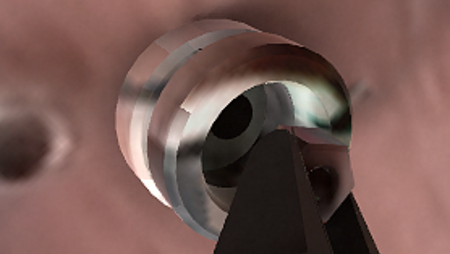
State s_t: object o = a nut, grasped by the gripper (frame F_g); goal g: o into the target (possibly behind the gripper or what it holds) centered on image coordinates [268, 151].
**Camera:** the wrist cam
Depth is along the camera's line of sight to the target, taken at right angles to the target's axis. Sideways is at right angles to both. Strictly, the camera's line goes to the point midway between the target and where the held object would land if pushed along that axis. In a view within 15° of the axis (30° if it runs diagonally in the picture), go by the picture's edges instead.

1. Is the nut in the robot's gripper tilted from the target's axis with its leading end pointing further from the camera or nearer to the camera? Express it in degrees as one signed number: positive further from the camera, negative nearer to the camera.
0

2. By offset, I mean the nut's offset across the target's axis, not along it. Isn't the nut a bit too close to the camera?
No

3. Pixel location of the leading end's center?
(286,162)

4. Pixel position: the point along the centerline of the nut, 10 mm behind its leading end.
(319,186)

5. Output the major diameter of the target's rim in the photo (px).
145

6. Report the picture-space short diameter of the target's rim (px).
114

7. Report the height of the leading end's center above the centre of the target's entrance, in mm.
3

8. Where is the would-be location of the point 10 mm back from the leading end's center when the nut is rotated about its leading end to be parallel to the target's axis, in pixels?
(318,187)

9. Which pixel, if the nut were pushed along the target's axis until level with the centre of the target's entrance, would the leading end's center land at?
(276,155)

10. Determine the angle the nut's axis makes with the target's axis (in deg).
1
